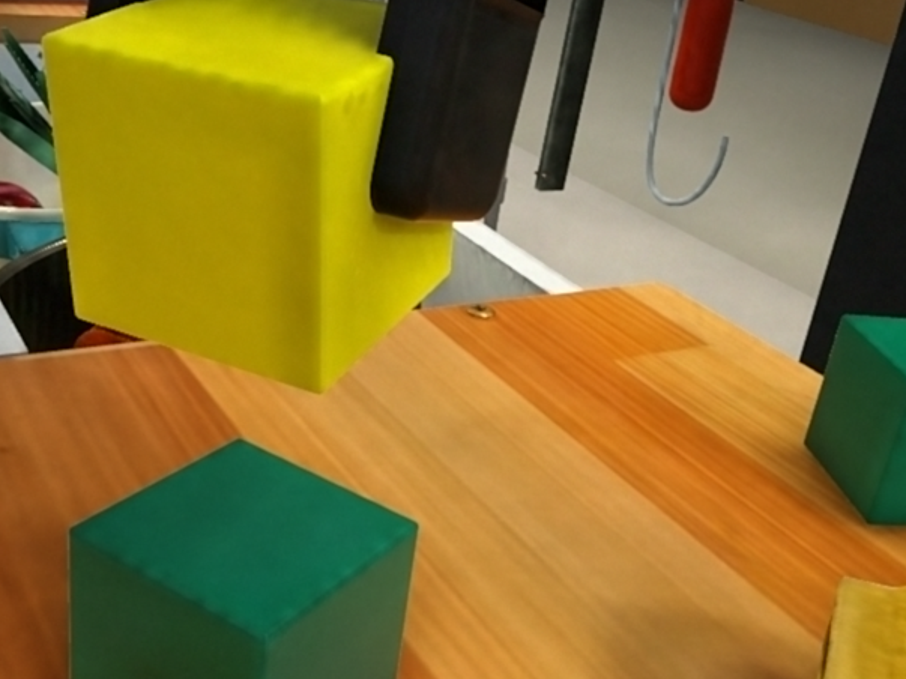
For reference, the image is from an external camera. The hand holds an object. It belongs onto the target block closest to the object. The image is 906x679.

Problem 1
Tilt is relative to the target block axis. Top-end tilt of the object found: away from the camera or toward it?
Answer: The top end is tilted 5° toward the camera.
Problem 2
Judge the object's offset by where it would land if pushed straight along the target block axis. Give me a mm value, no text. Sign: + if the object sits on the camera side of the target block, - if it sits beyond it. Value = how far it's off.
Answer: -2
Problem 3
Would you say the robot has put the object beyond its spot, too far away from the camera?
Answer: Yes
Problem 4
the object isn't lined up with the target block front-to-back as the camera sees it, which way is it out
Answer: back, away from the camera
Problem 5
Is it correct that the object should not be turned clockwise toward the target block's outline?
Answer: No
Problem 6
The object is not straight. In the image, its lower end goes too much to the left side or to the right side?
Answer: right
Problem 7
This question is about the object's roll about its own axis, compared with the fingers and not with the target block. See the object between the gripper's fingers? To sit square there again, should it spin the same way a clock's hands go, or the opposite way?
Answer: It should spin the same way as a clock's hands, by 2°.
